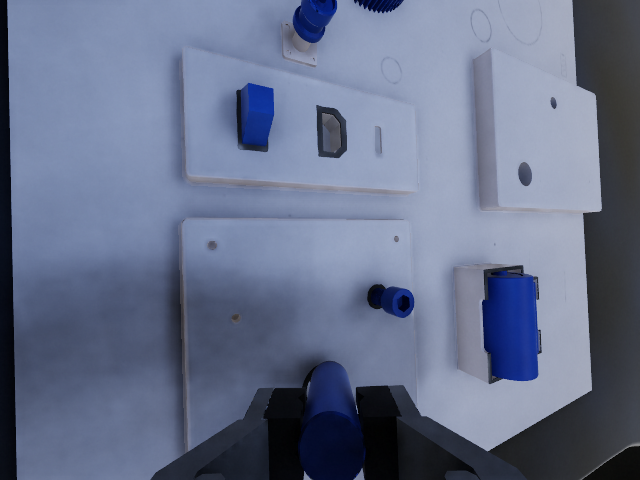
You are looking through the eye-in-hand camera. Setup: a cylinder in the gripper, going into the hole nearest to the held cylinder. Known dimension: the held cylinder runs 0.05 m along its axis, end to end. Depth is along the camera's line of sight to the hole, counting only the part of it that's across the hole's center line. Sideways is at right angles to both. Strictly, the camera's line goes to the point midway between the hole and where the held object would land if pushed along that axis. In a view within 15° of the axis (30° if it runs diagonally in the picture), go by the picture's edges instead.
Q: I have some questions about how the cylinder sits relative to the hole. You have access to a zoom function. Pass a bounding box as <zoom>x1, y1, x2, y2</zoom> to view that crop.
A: <zoom>280, 270, 490, 480</zoom>
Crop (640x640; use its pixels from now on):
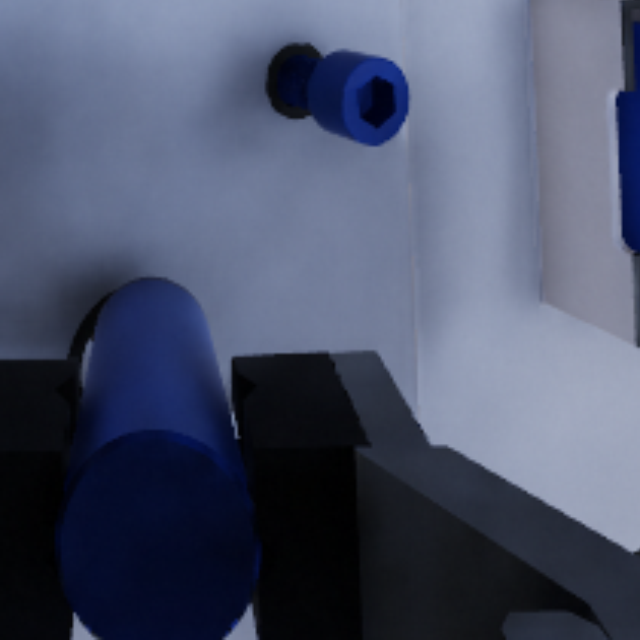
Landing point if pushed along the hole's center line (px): x=131, y=315
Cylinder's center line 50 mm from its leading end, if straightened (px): x=427, y=621

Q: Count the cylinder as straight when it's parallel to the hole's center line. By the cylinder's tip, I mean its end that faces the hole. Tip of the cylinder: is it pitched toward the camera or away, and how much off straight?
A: Away, 26°
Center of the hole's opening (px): x=134, y=360
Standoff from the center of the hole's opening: 6.9 mm
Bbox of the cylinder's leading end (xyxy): [95, 276, 209, 401]

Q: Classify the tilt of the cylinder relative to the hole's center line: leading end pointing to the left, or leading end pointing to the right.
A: Right

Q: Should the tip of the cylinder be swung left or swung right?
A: It should be swung left.
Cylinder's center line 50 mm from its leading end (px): x=158, y=546
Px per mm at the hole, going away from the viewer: 5.8

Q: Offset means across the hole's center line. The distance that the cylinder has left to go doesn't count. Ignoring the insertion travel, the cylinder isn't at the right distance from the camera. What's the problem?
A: It's too close to the camera.
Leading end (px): x=152, y=337
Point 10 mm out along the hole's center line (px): x=166, y=396
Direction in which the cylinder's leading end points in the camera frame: [0.03, 0.21, 0.98]
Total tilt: 28°
